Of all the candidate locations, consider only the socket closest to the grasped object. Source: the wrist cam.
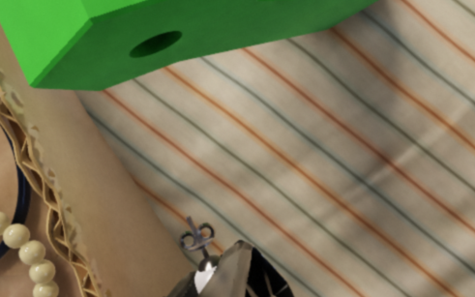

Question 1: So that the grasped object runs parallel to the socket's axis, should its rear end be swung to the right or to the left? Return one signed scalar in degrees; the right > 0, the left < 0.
-1
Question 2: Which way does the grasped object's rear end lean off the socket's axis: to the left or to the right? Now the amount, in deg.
1° right
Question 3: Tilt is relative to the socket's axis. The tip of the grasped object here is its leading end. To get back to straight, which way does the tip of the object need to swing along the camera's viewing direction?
Away from the camera
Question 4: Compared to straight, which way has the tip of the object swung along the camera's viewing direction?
Toward the camera
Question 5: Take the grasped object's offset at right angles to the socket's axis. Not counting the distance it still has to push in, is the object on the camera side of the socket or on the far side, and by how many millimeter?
On the far side, 4.1 mm.
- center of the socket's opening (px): (156, 44)
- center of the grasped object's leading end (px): (187, 215)
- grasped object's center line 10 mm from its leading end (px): (212, 268)
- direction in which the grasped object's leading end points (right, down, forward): [-0.41, -0.90, -0.13]
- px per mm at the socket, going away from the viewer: 1.8
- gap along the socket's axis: 27.0 mm
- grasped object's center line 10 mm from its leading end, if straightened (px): (211, 269)
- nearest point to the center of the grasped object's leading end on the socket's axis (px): (225, 201)
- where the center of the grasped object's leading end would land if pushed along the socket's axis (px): (120, 66)
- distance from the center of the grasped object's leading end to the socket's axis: 7.8 mm
